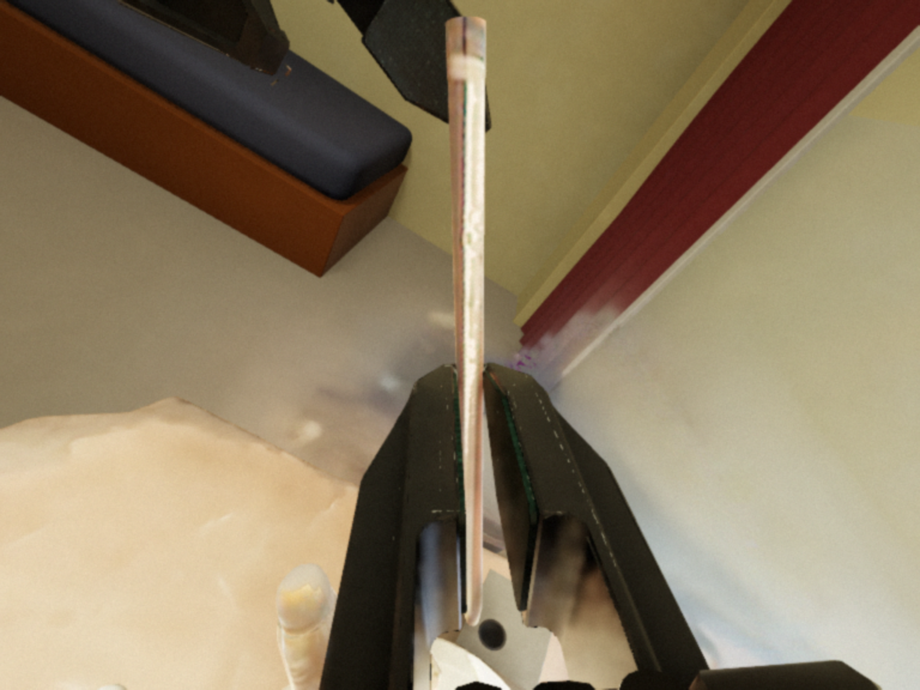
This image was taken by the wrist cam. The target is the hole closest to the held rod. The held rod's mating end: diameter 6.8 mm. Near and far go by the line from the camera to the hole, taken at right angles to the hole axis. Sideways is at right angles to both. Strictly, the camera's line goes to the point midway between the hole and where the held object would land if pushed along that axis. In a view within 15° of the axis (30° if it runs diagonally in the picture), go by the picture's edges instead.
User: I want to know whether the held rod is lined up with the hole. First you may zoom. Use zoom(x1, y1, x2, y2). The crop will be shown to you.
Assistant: zoom(410, 570, 530, 690)
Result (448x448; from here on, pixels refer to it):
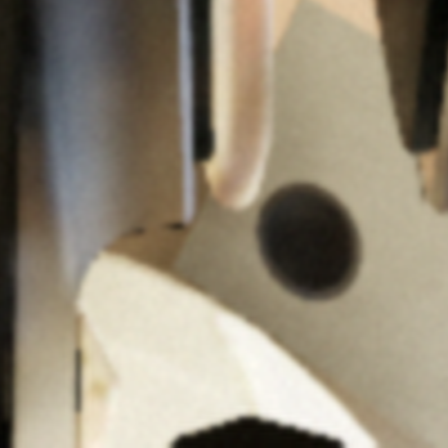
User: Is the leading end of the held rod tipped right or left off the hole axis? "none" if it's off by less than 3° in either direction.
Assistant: Right
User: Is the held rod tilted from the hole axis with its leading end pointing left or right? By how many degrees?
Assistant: Right, 11°
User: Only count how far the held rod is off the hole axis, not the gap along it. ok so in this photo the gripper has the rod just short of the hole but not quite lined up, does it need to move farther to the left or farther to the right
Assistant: farther to the right
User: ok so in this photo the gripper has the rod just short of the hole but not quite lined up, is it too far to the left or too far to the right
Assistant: too far to the left
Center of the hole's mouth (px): (309, 240)
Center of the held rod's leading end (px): (235, 182)
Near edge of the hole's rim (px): (294, 284)
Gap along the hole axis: 2.4 mm
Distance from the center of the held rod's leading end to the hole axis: 8.2 mm
